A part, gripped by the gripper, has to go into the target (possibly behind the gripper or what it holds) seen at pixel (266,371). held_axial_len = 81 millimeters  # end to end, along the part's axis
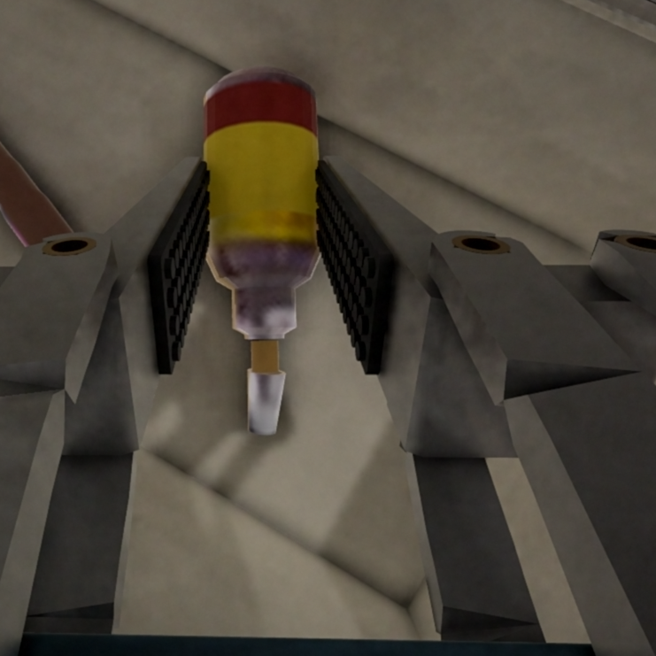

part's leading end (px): (265, 371)
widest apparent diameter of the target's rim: 31 px
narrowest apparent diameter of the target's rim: 5 px
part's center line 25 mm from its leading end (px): (263, 280)
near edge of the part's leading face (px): (265, 372)
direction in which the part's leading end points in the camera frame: [0.02, 0.99, -0.12]
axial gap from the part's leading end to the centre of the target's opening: 0.1 cm
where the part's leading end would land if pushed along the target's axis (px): (265, 373)
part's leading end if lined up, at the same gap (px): (266, 369)
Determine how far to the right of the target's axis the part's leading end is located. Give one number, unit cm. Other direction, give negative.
0.0
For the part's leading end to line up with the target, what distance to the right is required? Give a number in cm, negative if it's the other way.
0.0
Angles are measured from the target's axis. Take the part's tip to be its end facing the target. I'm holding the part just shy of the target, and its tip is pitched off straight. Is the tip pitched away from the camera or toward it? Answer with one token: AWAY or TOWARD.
TOWARD
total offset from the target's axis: 0.3 cm
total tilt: 7°
